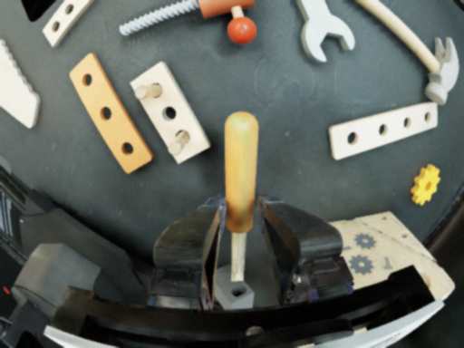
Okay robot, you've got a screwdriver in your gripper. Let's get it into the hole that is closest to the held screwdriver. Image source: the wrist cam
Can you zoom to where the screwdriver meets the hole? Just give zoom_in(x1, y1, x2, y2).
zoom_in(210, 220, 310, 320)
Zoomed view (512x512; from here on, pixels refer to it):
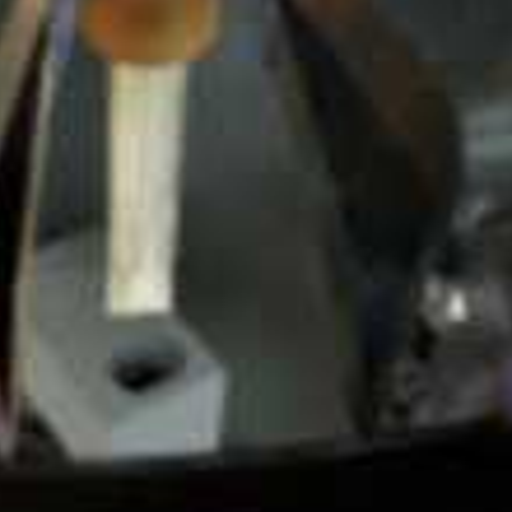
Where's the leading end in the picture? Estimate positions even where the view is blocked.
[139, 307]
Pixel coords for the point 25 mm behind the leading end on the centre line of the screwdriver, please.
[142, 232]
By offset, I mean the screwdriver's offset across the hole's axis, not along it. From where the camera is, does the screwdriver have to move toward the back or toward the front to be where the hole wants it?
front
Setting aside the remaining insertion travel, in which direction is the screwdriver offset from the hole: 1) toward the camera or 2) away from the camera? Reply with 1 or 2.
2
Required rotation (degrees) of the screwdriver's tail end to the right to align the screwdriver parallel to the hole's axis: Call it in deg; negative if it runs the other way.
-1
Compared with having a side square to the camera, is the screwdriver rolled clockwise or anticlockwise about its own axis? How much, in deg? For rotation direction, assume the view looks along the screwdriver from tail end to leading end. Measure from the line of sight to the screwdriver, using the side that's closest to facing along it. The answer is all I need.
7° anticlockwise
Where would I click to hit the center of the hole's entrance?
[146, 363]
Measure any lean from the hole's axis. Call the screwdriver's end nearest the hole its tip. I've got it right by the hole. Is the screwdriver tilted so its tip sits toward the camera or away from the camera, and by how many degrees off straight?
Tip away from the camera, 5°
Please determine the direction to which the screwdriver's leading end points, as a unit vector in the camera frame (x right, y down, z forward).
[0.00, 0.88, 0.48]
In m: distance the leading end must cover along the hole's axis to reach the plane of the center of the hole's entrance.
0.011 m
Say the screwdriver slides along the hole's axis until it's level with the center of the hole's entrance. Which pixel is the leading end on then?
[139, 338]
